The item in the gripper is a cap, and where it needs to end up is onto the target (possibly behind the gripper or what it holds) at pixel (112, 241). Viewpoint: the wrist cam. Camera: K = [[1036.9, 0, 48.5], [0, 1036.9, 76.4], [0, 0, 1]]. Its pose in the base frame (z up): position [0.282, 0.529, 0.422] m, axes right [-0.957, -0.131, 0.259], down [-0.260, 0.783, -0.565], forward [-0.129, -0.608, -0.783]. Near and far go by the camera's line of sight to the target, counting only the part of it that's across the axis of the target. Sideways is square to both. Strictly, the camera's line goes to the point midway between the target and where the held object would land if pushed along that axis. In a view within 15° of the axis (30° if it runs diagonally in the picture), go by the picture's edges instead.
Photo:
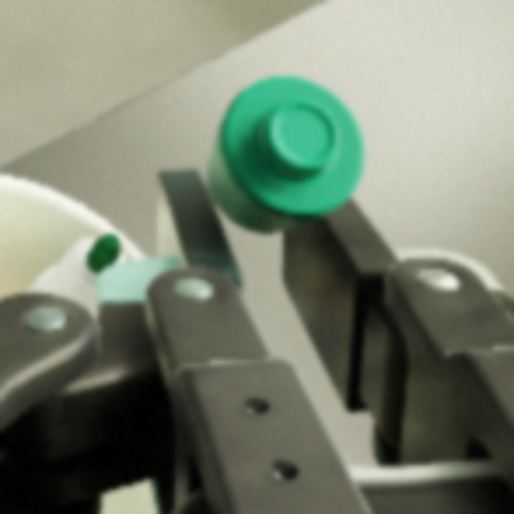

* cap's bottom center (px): (259, 179)
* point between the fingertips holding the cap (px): (241, 224)
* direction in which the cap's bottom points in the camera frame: [0.00, 0.32, 0.95]
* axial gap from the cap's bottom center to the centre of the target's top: 28.6 mm
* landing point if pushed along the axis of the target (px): (189, 261)
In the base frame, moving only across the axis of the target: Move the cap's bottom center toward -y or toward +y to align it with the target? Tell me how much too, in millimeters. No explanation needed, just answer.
-y, 0.2 mm
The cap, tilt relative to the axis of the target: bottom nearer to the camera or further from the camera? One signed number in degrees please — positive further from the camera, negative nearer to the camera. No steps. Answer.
23
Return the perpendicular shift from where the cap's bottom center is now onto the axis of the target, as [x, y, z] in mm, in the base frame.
[13.9, -0.2, 0.0]
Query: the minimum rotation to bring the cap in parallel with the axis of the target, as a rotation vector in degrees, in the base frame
[19, -12, 0]
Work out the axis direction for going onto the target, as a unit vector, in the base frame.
[0.00, 0.00, -1.00]
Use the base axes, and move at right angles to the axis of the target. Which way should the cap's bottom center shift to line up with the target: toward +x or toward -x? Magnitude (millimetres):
+x, 13.9 mm
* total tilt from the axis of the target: 23 deg
